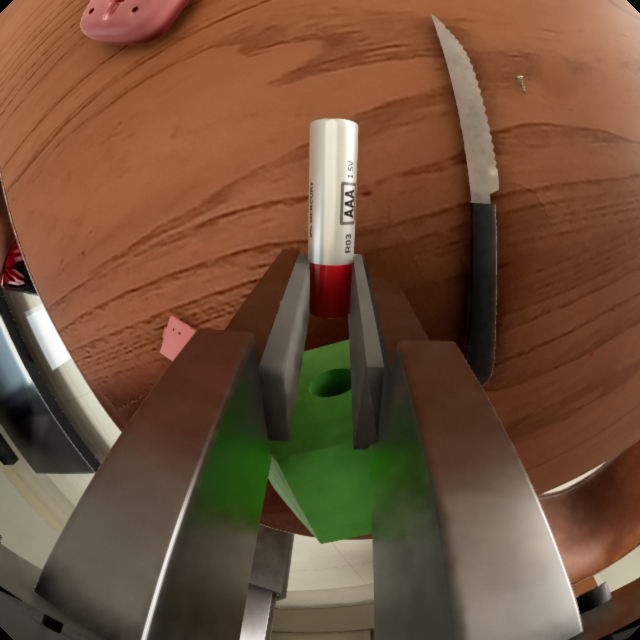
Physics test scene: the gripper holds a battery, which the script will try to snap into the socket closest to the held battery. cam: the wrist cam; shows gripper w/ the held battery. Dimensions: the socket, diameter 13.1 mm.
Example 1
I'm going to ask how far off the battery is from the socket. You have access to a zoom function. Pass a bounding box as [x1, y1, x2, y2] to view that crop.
[150, 110, 520, 480]
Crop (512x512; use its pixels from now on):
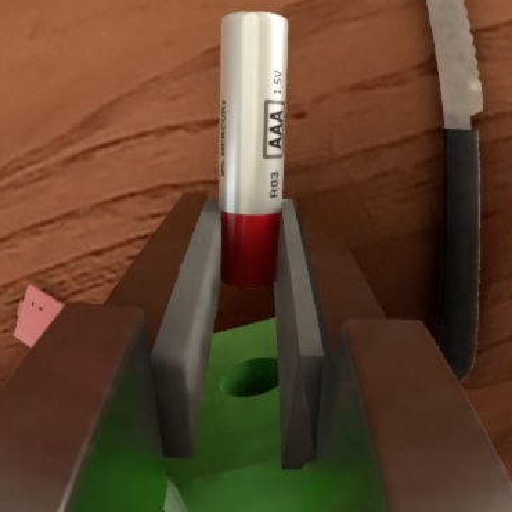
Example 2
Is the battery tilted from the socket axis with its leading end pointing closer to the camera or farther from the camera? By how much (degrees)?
farther, 5 degrees
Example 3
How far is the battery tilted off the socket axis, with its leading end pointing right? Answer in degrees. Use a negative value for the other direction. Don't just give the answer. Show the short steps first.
Leading end at (247, 283)
30 mm back along its center line: (252, 105)
If it were straight, that would be at (201, 112)
The difference has a component of 49.5 px right
At about 6.3 px/mm, that's 49.5 / 6.3 = 7.9 mm
Its back end leans asin(7.9 / 30) = 15° that way, so its leading end points left
Answer: -15
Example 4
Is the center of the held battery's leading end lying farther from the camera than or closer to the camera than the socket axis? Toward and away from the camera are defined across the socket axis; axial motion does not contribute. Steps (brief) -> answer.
Leading end at (247, 283), socket at (253, 376)
Gap along the axis ≈ 16.9 mm
Pushed straight in, it lands at (268, 366)
Its miss has a component of 5.5 px farther from the camera
Scale that way ≈ 2.67 px/mm
Offset = 5.5 / 2.67 = 2.1 mm
Answer: farther
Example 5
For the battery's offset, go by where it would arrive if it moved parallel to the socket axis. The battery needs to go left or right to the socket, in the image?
Left
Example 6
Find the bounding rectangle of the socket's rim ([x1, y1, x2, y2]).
[219, 357, 288, 397]
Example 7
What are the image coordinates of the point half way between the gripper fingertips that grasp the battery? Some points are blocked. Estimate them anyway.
(249, 237)
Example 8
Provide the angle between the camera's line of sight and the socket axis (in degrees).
60 degrees
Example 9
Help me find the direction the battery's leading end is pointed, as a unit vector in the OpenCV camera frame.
[-0.02, 0.92, 0.40]
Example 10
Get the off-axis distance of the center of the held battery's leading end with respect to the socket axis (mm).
3.8 mm
